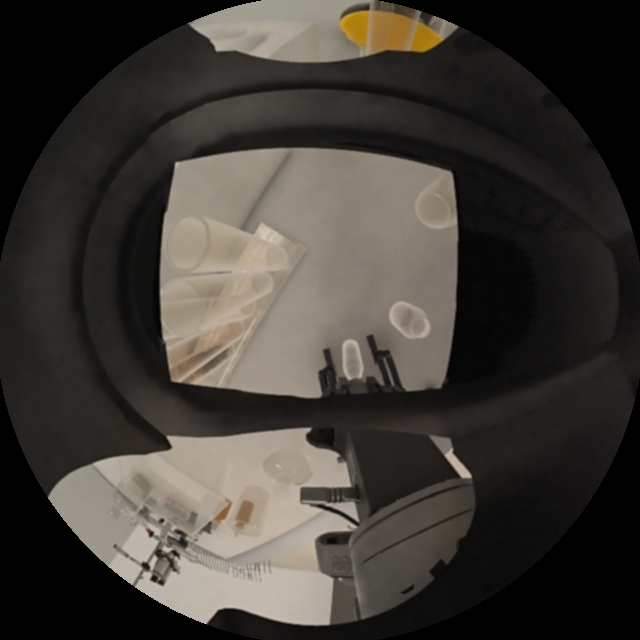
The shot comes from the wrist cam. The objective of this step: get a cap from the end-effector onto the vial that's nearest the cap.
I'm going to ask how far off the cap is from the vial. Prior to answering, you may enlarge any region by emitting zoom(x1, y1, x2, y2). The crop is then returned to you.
zoom(280, 340, 380, 440)
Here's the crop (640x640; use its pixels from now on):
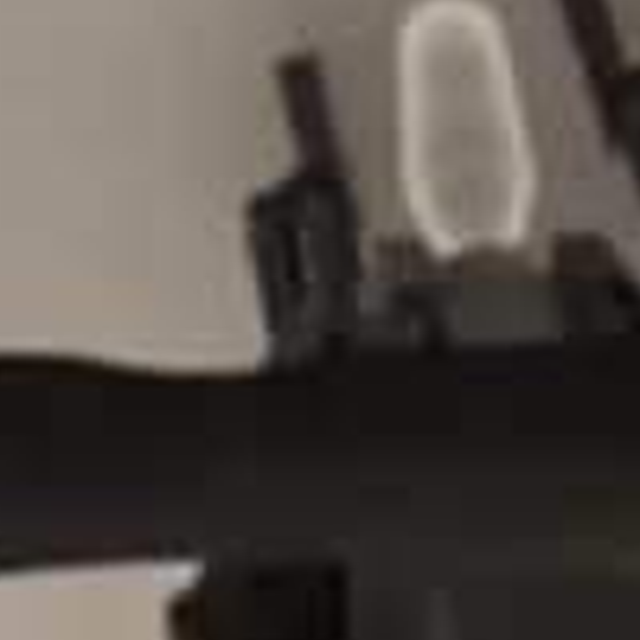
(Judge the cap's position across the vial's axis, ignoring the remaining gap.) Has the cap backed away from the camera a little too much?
Yes
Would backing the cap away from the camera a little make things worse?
Yes
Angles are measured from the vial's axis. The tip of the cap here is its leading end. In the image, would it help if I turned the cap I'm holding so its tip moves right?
Yes
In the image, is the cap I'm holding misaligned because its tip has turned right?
No
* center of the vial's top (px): (473, 218)
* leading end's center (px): (482, 302)
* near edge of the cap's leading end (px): (474, 242)
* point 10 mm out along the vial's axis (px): (477, 249)
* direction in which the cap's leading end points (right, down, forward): [-0.04, -0.15, 0.99]
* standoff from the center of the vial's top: 3 mm
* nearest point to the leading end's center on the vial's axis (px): (474, 227)
